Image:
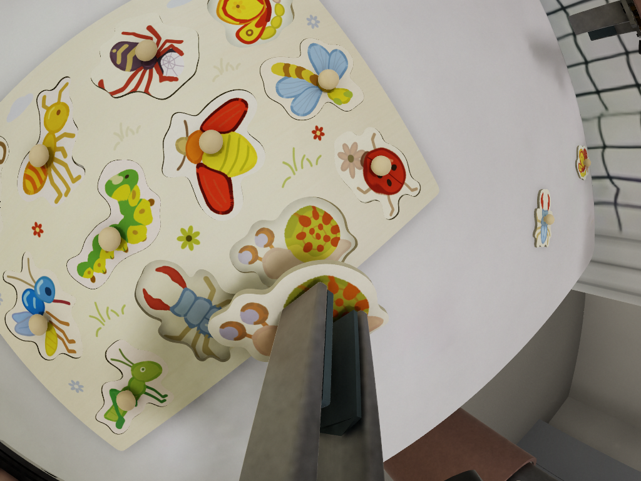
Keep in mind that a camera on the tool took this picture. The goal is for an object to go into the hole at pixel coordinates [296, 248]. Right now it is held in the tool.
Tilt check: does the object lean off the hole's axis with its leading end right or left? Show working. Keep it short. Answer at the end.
Leading end at (298, 320)
10 mm back along its center line: (300, 336)
If it were straight, that would be at (305, 329)
The difference has a component of 5.5 px left
At about 2.48 px/mm, that's 5.5 / 2.48 = 2.2 mm
Its rear end leans asin(2.2 / 10) = 13° that way, so its leading end points right
=> Right
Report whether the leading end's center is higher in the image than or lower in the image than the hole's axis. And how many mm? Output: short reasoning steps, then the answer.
Leading end at (298, 320), hole at (296, 248)
Gap along the axis ≈ 48.0 mm
Pushed straight in, it lands at (273, 290)
Its miss has a component of 40.3 px down in the image
Scale that way ≈ 1.73 px/mm
Offset = 40.3 / 1.73 = 23.3 mm
=> 23.3 mm lower
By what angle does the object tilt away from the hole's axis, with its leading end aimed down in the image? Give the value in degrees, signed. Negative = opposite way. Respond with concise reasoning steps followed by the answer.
Leading end at (298, 320)
10 mm back along its center line: (300, 336)
If it were straight, that would be at (305, 329)
The difference has a component of 7.1 px down in the image
At about 2.32 px/mm, that's 7.1 / 2.32 = 3.1 mm
Its rear end leans asin(3.1 / 10) = 18° that way, so its leading end points up in the image
=> -18
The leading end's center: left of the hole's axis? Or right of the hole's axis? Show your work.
Leading end at (298, 320), hole at (296, 248)
Gap along the axis ≈ 48.0 mm
Pushed straight in, it lands at (273, 290)
Its miss has a component of 24.2 px left
Scale that way ≈ 1.72 px/mm
Offset = 24.2 / 1.72 = 14.1 mm
=> Left
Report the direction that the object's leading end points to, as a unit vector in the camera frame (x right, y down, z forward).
[-0.13, -0.41, 0.90]
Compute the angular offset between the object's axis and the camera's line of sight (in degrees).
40
